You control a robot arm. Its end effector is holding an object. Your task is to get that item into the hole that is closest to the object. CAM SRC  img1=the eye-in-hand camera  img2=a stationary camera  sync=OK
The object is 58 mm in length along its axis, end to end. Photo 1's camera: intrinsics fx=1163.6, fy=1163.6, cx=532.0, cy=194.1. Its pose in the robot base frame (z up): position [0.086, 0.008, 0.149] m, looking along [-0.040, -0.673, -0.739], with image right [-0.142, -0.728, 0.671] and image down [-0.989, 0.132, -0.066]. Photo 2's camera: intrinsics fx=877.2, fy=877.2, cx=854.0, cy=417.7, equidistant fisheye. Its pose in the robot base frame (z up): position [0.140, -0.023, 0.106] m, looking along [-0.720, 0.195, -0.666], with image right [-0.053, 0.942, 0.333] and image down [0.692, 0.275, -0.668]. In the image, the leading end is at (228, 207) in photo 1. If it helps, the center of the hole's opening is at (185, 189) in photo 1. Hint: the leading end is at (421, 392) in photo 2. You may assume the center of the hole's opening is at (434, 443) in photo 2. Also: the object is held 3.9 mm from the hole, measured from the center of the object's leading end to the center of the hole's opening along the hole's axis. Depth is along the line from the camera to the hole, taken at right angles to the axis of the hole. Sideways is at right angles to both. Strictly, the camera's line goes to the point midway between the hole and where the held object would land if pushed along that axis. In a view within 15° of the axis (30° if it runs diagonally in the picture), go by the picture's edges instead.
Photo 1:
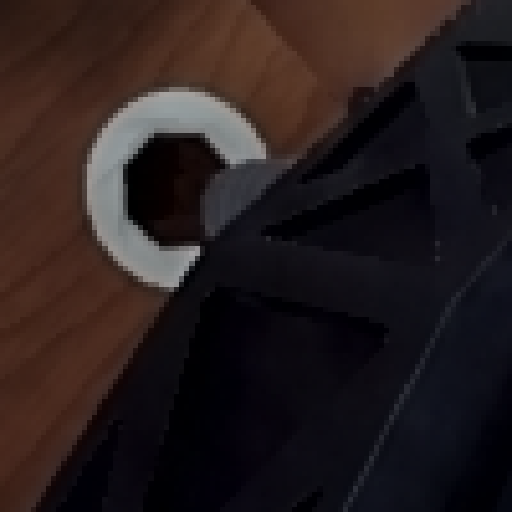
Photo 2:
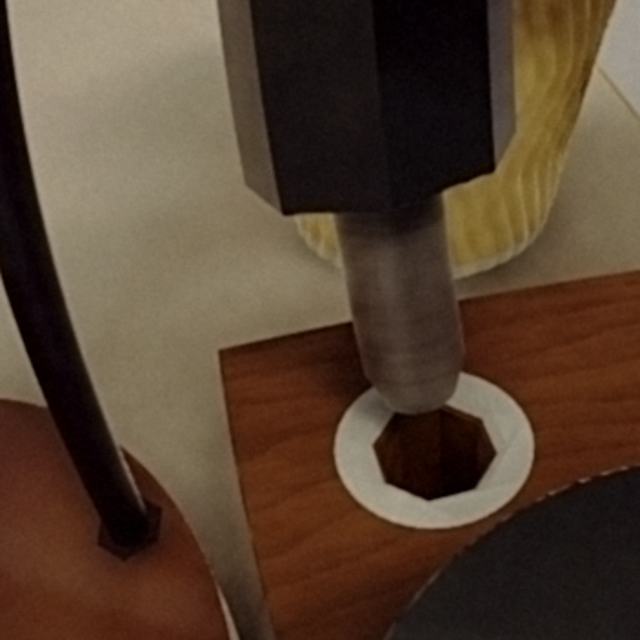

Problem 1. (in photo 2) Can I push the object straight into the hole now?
No. Tilt the object's back end 9° right and 11° to the near side, pivoting on its leading end. Shift the object 1 mm right and 3 mm to the near side. Then guide it straight in.
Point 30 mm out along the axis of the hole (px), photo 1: (350, 164)
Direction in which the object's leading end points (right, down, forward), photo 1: [-0.83, -0.02, 0.56]
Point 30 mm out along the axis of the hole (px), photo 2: (439, 180)
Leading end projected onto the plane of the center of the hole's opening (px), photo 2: (422, 419)
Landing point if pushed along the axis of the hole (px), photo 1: (210, 209)
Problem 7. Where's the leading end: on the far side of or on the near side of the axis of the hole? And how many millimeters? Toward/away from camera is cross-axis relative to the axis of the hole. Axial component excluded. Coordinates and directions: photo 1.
Far side, 2 mm
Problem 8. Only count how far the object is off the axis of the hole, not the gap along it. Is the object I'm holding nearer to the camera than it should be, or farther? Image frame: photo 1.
It's farther than it should be.
